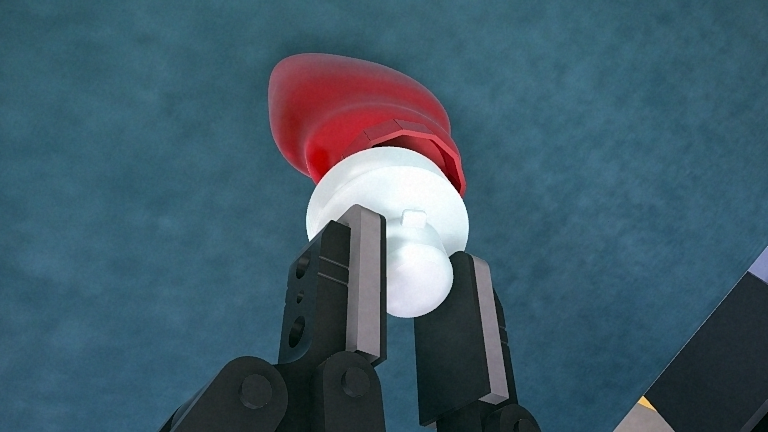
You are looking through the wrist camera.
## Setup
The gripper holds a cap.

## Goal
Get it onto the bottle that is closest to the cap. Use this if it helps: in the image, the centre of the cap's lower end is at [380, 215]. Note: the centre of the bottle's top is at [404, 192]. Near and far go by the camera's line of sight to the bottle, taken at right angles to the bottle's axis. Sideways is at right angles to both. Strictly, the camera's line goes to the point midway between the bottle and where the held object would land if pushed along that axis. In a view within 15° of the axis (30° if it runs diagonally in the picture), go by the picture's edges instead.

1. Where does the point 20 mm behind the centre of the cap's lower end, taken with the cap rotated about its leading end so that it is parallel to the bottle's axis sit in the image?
[395, 245]
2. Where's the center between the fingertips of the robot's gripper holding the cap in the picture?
[400, 274]
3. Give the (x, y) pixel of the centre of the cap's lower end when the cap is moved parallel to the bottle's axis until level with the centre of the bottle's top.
[378, 210]
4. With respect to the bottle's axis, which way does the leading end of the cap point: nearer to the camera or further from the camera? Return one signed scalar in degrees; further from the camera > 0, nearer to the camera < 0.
-7
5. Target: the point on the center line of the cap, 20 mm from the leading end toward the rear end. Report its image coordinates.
[398, 252]
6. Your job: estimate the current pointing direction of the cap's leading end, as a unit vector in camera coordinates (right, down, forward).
[-0.23, -0.46, 0.86]
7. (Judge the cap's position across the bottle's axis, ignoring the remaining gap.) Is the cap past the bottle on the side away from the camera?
Yes
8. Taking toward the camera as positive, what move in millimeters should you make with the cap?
1.0 mm
